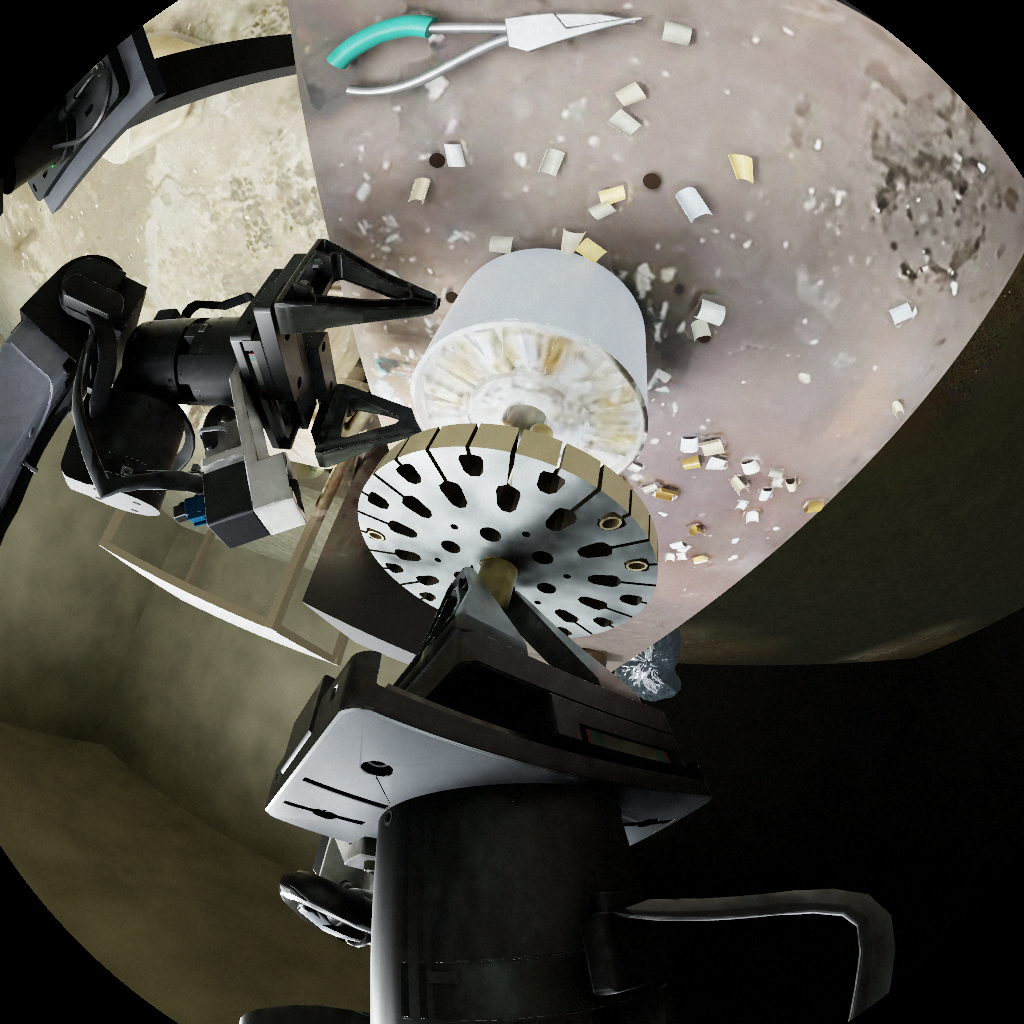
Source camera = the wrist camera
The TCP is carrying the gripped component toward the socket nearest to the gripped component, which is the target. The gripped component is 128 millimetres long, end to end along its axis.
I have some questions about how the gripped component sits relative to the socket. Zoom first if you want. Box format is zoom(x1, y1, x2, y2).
zoom(460, 400, 620, 560)
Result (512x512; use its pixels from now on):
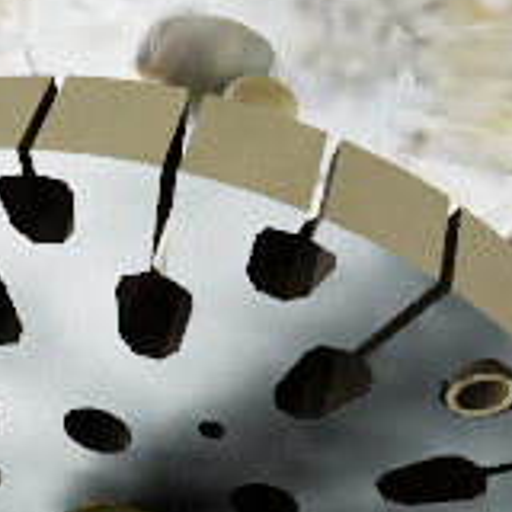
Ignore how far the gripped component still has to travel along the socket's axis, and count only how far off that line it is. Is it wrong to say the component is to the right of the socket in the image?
No
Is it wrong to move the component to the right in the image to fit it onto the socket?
Yes
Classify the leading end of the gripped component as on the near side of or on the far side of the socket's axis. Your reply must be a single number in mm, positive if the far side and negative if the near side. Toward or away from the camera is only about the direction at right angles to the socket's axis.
2
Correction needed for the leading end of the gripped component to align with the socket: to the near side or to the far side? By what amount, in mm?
Near side, 2 mm
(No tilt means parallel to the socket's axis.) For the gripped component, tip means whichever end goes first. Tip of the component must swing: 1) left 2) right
1
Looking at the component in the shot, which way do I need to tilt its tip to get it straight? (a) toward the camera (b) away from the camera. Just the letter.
a
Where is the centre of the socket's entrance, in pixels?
(210, 69)
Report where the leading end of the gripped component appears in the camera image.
(261, 104)
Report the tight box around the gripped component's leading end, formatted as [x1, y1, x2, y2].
[223, 73, 299, 135]
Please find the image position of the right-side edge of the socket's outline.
(282, 86)
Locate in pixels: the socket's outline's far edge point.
(200, 115)
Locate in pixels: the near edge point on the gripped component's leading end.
(269, 75)
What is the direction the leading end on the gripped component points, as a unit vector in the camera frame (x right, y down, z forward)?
[0.24, -0.73, 0.64]
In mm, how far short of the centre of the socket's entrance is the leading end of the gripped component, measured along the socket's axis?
4 mm
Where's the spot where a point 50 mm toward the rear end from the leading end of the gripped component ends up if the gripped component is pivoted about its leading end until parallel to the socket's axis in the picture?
(207, 351)
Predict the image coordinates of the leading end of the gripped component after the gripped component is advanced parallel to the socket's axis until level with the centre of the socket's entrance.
(264, 89)
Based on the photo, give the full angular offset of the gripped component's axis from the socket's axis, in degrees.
10 degrees
